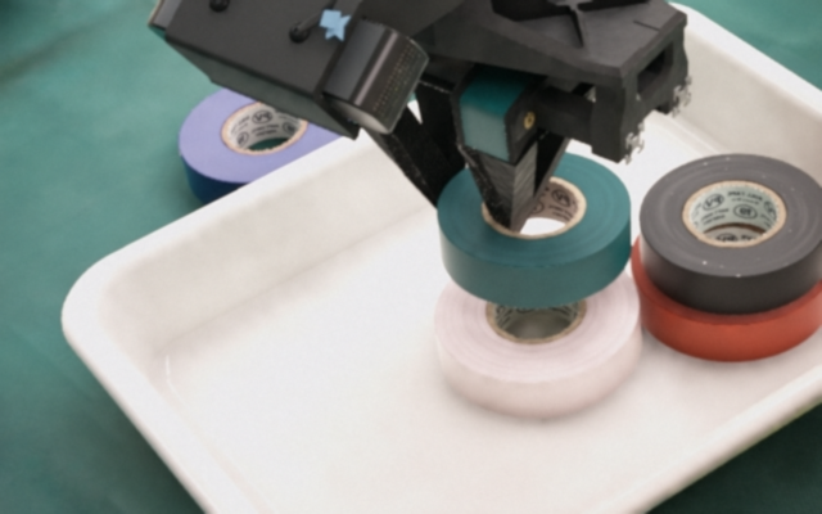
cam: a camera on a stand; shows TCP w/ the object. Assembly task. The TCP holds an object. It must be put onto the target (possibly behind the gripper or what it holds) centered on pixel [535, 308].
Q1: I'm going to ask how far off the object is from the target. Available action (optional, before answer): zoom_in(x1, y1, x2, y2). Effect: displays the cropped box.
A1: zoom_in(350, 110, 710, 470)
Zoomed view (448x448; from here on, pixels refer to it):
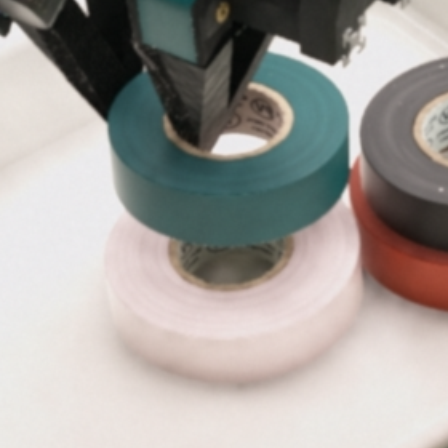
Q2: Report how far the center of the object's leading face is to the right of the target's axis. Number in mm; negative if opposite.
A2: 2.5
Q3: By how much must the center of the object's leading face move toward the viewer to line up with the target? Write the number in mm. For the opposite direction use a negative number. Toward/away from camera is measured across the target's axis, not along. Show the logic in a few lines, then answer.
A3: Bottom at x=230, y=169, target at x=230, y=246
Gap along the axis ≈ 20.4 mm
Pushed straight on, it lands at x=236, y=220
Its miss has a component of 24.4 px away from the viewer
Scale that way ≈ 2.28 px/mm
Offset = 24.4 / 2.28 = 10.7 mm
Answer: 10.7
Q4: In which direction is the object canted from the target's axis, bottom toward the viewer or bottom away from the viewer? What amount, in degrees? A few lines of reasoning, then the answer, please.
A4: If it were straight, the object would be seen about 49° from end-on
It's seen about 51° from end-on
Its top leans 51 - 49 = 2° away from the viewer, so its bottom points toward the viewer
Answer: toward, 2°
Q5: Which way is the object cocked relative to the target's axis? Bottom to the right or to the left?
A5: left
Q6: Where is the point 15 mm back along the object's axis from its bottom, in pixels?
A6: x=228, y=129
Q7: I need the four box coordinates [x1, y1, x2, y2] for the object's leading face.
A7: [112, 97, 350, 247]
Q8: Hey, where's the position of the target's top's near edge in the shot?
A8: x=240, y=337
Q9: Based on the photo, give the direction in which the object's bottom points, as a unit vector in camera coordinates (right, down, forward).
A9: [0.08, 0.78, 0.62]
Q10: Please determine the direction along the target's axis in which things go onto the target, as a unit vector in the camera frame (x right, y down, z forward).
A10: [0.13, 0.74, 0.66]
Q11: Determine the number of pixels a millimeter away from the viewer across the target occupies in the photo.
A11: 2.3
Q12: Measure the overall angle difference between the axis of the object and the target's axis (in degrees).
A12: 4°
